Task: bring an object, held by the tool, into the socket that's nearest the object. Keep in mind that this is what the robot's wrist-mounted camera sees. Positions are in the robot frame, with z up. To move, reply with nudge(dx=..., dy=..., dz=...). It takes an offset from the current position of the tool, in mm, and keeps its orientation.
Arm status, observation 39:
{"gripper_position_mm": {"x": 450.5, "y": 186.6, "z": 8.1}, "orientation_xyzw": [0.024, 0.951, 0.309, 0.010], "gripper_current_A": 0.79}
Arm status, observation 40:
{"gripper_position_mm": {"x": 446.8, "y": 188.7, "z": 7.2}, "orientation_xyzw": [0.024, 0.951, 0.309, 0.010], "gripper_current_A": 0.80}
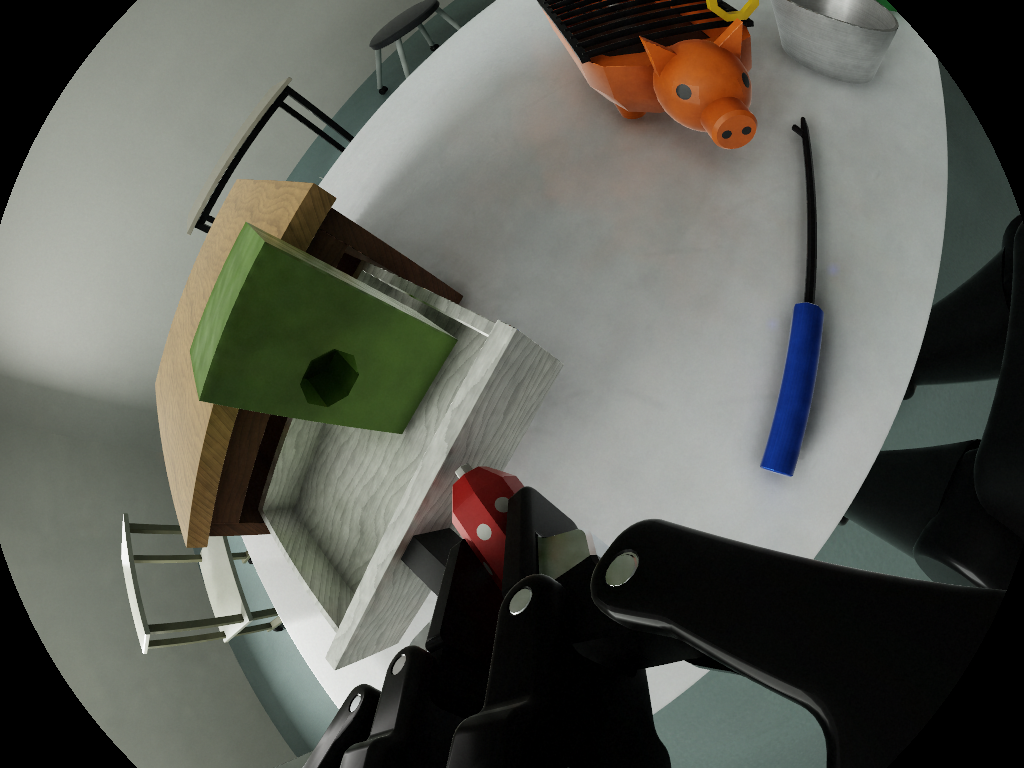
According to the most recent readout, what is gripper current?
0.80 A

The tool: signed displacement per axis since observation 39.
{"x": -3.7, "y": 2.1, "z": -0.9}
